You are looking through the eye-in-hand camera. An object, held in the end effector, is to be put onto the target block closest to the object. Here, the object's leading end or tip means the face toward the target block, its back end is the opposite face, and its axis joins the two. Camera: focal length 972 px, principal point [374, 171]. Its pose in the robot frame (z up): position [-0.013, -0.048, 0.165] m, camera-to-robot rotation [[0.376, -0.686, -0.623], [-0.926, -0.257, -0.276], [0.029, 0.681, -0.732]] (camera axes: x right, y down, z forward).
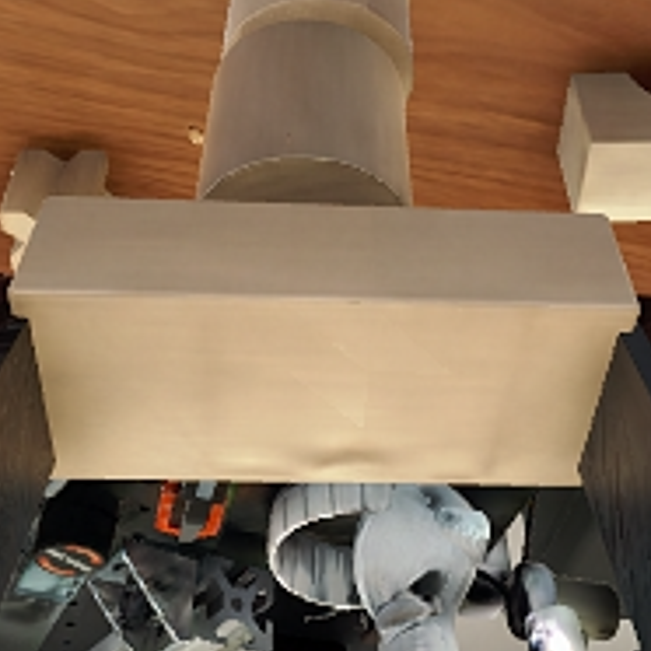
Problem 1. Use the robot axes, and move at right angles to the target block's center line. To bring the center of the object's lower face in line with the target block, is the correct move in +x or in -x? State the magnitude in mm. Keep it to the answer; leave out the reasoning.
-x, 5.1 mm
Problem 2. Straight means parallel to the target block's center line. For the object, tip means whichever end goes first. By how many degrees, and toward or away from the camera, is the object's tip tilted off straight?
6 degrees, away from the camera.
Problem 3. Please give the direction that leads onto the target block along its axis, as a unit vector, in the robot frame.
[0.00, 0.00, -1.00]
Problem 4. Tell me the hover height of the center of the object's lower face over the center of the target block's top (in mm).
13.2 mm
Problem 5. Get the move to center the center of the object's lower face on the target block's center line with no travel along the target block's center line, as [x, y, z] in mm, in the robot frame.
[-5.1, 1.3, 0.0]
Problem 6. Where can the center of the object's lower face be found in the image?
[326, 298]
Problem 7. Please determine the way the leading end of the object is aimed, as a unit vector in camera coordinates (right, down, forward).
[-0.03, -0.60, 0.80]
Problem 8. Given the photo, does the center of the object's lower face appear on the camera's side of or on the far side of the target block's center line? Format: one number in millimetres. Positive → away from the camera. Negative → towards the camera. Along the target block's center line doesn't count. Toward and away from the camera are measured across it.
-4.4
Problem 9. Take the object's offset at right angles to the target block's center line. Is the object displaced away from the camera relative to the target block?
No
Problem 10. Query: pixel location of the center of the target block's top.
[304, 240]
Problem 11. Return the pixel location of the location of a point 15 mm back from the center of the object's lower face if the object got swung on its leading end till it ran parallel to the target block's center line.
[325, 410]
